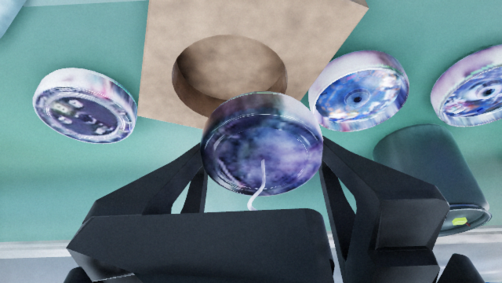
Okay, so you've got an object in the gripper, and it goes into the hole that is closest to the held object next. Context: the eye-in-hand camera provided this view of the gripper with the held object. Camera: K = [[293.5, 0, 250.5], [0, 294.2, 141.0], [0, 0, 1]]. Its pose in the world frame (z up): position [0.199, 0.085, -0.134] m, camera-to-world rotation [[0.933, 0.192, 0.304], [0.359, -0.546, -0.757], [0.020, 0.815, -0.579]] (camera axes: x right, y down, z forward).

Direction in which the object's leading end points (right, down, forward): [0.00, -0.69, 0.73]
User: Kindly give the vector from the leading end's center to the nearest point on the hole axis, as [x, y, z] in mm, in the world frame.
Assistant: [-19.4, 3.1, 0.0]
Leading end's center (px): x=261, y=138
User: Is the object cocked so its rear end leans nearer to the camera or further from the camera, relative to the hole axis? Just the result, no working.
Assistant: Nearer
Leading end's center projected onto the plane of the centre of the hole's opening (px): x=258, y=96
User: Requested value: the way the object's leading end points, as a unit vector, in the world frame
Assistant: [0.09, -0.18, -0.98]
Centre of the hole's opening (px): x=230, y=84
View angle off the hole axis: 44°
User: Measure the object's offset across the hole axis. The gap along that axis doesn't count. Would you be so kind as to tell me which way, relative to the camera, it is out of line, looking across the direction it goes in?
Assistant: Away from the camera
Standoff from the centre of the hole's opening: 31.7 mm
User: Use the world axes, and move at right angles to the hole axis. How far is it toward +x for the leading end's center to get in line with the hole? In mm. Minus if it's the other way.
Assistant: -19.4
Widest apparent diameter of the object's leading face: 113 px
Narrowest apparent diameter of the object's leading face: 83 px
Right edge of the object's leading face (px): x=317, y=138
